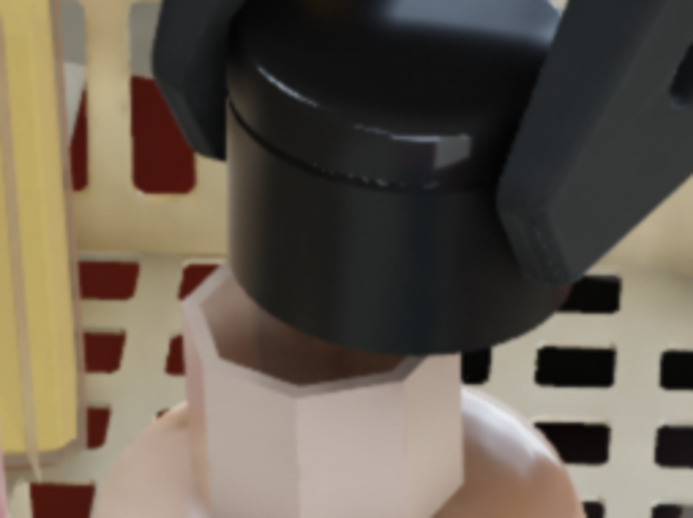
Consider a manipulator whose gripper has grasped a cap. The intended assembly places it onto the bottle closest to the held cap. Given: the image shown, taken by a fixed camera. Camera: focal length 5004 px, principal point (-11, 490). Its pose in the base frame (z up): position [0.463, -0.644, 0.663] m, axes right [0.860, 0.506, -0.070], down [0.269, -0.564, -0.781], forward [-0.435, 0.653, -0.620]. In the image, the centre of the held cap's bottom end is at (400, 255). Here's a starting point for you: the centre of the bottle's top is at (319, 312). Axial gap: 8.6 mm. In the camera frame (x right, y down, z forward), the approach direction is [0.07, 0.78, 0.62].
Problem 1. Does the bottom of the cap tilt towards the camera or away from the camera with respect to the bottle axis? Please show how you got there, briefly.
If it were straight, the cap would be seen about 54° from end-on
It's seen about 56° from end-on
Its upper end leans 56 - 54 = 2° away from the camera, so its bottom points towards the camera
=> towards

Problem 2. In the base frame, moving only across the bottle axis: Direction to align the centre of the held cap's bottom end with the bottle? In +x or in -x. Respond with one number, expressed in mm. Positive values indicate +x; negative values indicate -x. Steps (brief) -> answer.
Move right ≈ -6.3 mm, along [0.88, 0.47, 0.00]
Move away from the camera ≈ 4.6 mm, along [-0.47, 0.88, 0.00]
x: -6.3 × 0.88 + 4.6 × -0.47 = -7.7 mm
=> -7.7

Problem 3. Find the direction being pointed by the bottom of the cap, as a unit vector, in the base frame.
[-0.07, -0.07, -0.99]

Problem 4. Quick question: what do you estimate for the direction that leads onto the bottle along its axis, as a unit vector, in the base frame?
[0.00, 0.00, -1.00]

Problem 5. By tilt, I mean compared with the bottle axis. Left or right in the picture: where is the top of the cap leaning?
Right

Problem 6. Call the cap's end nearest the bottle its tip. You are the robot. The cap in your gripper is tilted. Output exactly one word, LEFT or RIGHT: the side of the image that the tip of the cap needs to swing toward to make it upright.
RIGHT

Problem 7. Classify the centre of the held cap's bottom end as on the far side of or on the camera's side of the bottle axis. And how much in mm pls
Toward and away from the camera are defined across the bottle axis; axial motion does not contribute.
camera's side, 4.6 mm

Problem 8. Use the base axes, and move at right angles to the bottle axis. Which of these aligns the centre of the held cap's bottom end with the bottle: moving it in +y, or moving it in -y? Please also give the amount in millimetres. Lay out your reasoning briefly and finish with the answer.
Move right ≈ -6.3 mm, along [0.88, 0.47, 0.00]
Move away from the camera ≈ 4.6 mm, along [-0.47, 0.88, 0.00]
y: -6.3 × 0.47 + 4.6 × 0.88 = 1.1 mm
=> +y, 1.1 mm

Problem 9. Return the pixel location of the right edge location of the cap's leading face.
(575, 263)

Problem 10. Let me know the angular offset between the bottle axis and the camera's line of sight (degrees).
53°

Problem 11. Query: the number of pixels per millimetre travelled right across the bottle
12.9

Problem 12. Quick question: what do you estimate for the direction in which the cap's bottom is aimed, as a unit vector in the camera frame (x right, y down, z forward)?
[-0.03, 0.80, 0.60]

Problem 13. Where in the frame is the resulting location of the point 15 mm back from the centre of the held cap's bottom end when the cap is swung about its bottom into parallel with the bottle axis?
(396, 90)
